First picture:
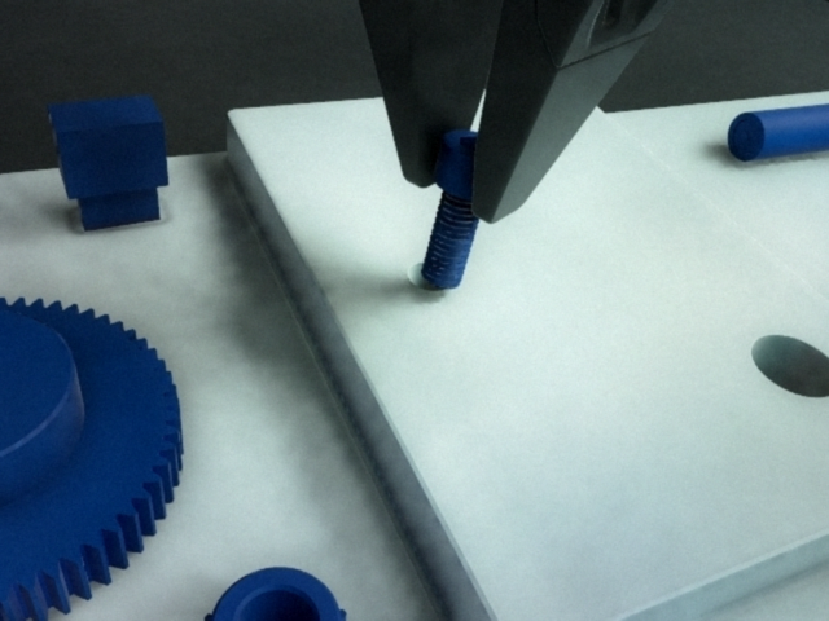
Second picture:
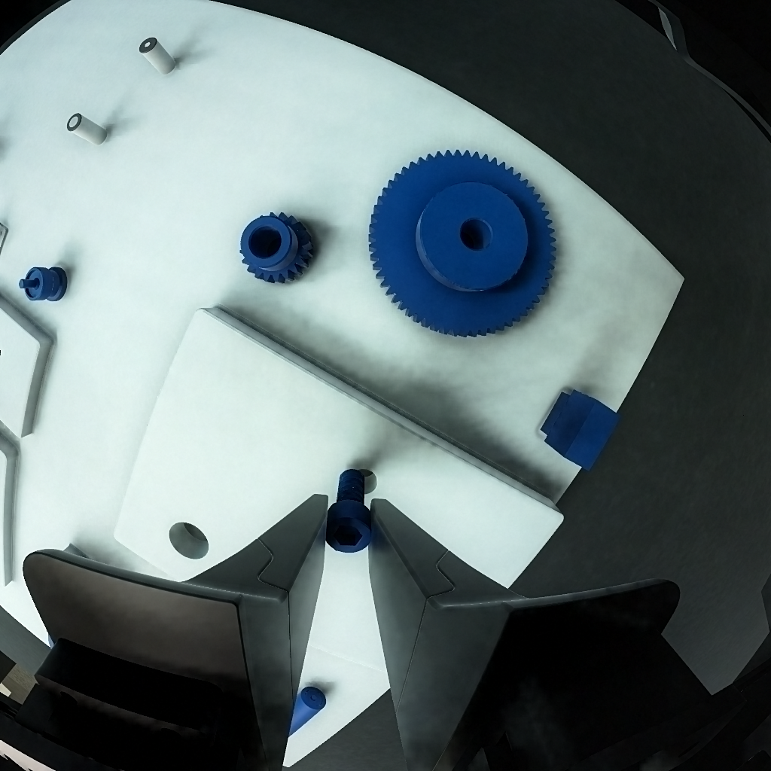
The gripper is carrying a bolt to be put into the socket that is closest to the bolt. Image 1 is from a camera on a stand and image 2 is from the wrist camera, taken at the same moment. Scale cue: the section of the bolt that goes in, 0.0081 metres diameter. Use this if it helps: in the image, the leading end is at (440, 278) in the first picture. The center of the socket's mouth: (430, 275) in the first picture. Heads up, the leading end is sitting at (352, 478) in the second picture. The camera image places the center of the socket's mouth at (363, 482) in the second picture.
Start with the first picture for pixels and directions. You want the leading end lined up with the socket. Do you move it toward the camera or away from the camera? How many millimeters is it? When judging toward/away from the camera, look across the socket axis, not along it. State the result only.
4 mm away
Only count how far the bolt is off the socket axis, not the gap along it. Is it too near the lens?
Yes
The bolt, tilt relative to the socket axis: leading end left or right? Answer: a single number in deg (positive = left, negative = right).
3.9
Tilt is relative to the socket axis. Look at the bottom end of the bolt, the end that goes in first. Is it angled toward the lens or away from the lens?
toward
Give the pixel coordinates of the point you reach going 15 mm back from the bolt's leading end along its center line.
(459, 211)
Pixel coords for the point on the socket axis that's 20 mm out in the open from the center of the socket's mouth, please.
(446, 191)
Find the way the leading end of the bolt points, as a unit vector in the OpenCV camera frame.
[-0.21, 0.80, 0.56]
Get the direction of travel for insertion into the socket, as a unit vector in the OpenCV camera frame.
[-0.13, 0.75, 0.65]
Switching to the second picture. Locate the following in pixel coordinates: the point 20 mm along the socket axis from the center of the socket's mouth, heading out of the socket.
(362, 511)
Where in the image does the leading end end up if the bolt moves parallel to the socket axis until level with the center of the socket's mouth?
(352, 475)
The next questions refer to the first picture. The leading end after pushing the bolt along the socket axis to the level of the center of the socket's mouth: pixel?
(438, 289)
